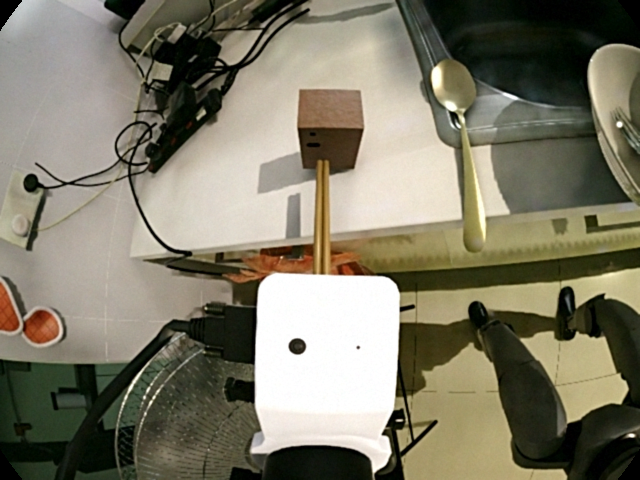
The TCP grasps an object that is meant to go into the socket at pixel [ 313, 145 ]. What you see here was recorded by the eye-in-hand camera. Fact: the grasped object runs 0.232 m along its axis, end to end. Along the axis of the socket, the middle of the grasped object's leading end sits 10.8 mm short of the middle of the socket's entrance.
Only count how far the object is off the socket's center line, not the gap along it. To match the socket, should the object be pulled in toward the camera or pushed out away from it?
Pulled in
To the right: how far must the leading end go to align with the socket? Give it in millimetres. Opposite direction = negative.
-8.2
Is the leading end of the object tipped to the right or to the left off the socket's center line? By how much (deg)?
0.4 deg right
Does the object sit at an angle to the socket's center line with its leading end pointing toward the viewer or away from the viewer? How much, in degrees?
1.3 deg toward
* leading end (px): (322,161)
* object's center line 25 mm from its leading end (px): (322,187)
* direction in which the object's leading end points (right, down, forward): [0.01, -0.98, 0.19]
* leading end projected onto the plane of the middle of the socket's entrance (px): (322,150)
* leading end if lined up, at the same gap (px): (313,155)
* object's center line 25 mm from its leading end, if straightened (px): (322,187)
